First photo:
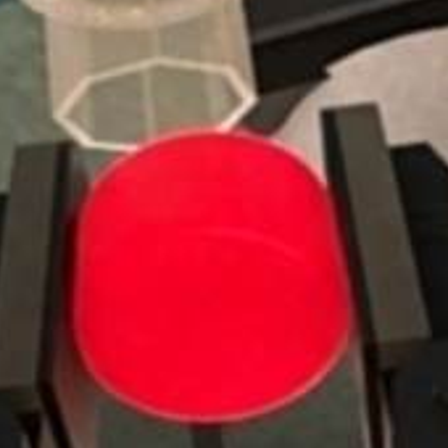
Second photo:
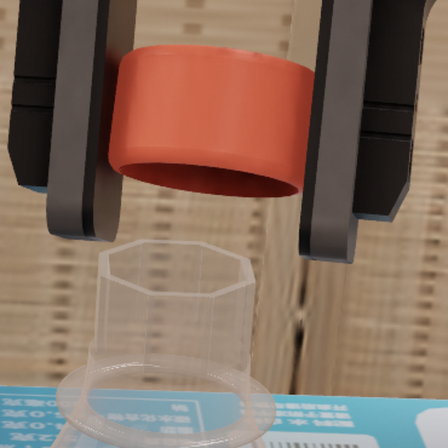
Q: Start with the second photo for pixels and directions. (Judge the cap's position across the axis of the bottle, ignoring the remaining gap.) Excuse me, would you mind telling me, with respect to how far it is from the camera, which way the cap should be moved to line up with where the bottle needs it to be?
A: Farther from the camera
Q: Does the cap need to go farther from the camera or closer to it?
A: Farther from the camera, by 3.4 mm.
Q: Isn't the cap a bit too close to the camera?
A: Yes
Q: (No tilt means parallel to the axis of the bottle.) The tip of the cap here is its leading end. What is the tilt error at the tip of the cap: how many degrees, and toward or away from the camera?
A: 27° toward the camera
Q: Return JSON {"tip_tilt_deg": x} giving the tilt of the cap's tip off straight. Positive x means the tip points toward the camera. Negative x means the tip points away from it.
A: {"tip_tilt_deg": 27}
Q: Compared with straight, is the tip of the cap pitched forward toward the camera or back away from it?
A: The tip is pitched forward toward the camera.
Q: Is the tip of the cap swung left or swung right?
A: It's swung left.
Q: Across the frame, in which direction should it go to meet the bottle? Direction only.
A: left
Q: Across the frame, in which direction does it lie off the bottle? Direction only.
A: right
